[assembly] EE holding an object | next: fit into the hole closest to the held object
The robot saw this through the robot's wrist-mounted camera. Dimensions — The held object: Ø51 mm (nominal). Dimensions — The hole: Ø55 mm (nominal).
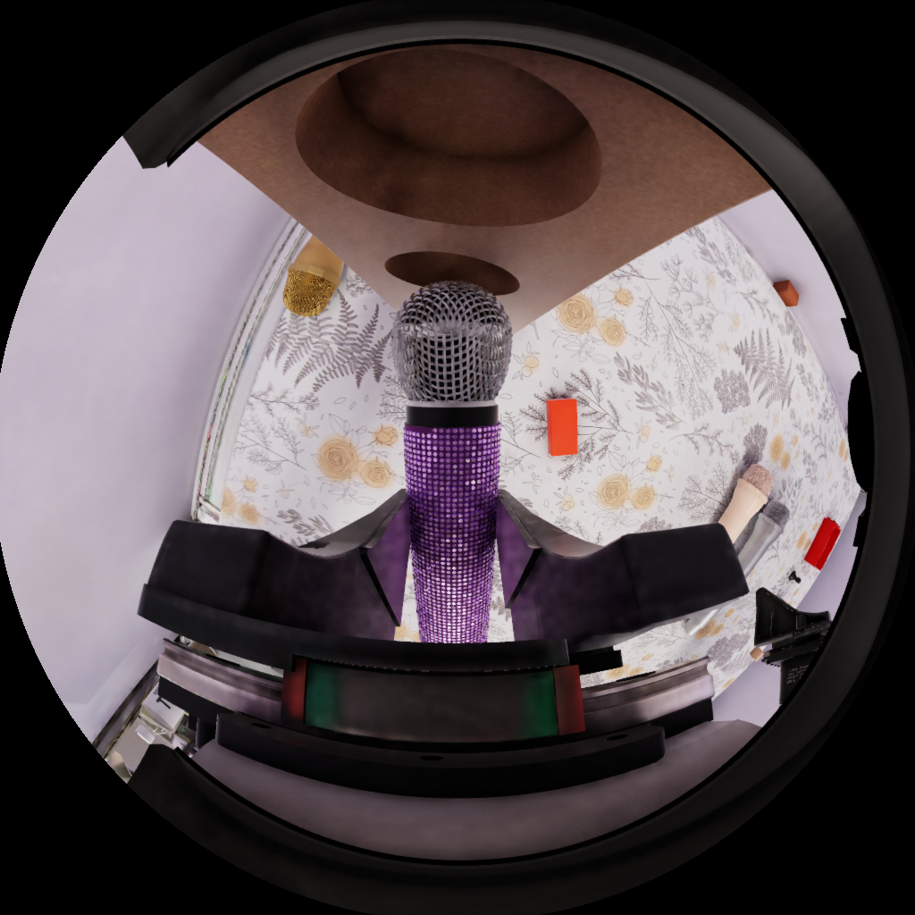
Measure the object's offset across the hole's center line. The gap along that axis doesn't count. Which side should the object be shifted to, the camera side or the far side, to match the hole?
The camera side, 8 mm.

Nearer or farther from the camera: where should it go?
nearer

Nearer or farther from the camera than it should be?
farther

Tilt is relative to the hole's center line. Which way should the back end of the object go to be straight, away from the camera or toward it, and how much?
Away from the camera, 2 degrees.

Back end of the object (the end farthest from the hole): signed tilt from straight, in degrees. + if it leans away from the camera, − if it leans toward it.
-2°

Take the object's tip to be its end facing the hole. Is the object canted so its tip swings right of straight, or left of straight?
Left
